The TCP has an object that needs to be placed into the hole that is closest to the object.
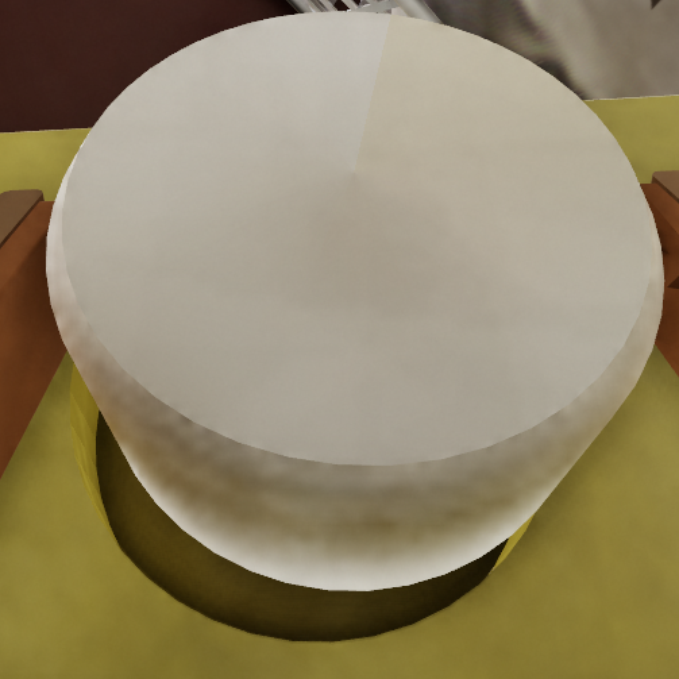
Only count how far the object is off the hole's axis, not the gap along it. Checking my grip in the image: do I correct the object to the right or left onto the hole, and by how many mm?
Left, 3 mm
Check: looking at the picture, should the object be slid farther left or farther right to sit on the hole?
Farther left
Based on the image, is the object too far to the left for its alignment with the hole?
No
